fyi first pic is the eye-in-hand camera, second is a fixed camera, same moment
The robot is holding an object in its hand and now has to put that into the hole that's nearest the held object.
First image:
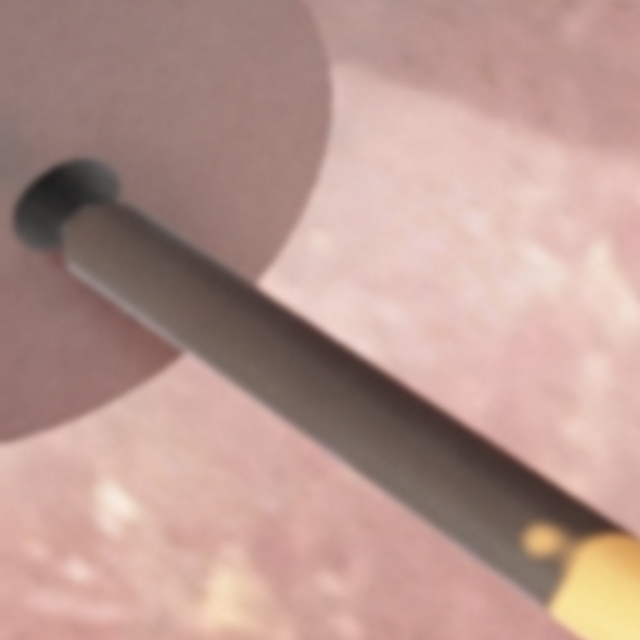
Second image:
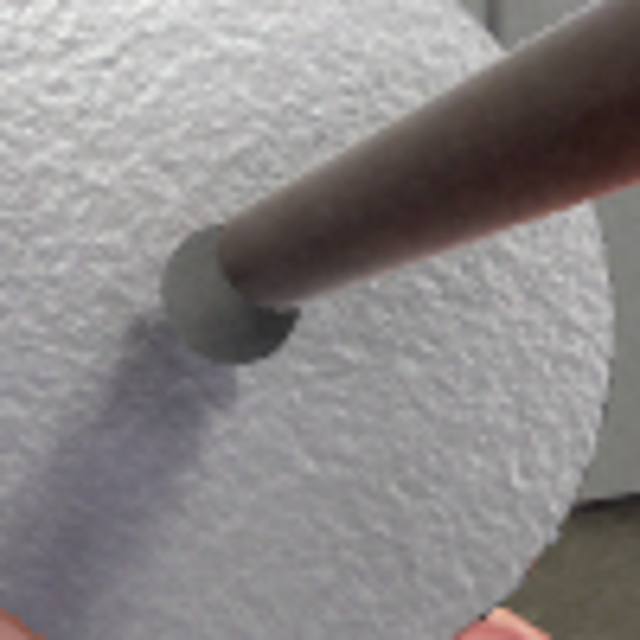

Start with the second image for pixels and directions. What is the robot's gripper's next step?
Swing the object's rear end 5° toward the bottom of the picture and 4° toward the viewer, pivoting on its leading end. Move the object 2 mm toward the bottom of the picture and 1 mm toward the viewer. Then guide it straight in.
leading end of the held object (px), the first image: [89, 227]
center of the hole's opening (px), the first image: [67, 205]
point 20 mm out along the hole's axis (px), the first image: [277, 348]
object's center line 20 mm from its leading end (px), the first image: [283, 361]
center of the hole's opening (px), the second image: [230, 293]
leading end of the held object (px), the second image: [258, 260]
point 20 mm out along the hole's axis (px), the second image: [365, 267]
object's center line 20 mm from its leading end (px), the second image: [415, 187]
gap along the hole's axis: 4 mm
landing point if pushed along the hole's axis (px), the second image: [236, 265]
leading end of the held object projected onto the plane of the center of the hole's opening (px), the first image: [49, 200]
